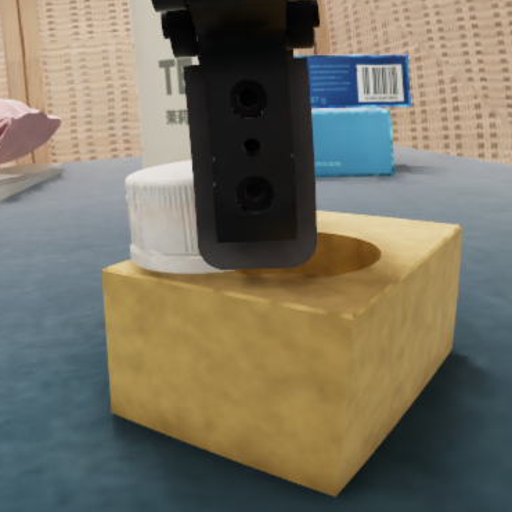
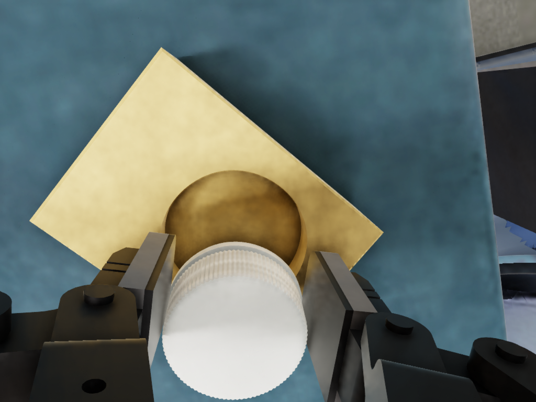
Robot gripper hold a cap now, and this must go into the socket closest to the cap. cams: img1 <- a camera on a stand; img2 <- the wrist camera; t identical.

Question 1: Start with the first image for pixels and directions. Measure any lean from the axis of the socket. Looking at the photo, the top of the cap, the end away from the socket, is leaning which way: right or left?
left
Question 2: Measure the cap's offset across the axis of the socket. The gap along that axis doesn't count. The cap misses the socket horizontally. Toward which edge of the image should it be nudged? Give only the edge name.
right
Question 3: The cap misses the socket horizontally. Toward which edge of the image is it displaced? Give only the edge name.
left
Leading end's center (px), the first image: (215, 249)
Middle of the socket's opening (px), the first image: (291, 251)
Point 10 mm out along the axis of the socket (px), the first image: (291, 207)
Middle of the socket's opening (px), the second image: (234, 243)
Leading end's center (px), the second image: (235, 303)
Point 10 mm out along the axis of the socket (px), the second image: (234, 255)
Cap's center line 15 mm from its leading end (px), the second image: (235, 332)
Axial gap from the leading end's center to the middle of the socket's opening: 0.001 m
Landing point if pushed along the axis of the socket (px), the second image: (235, 301)
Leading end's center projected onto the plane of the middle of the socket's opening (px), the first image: (215, 255)
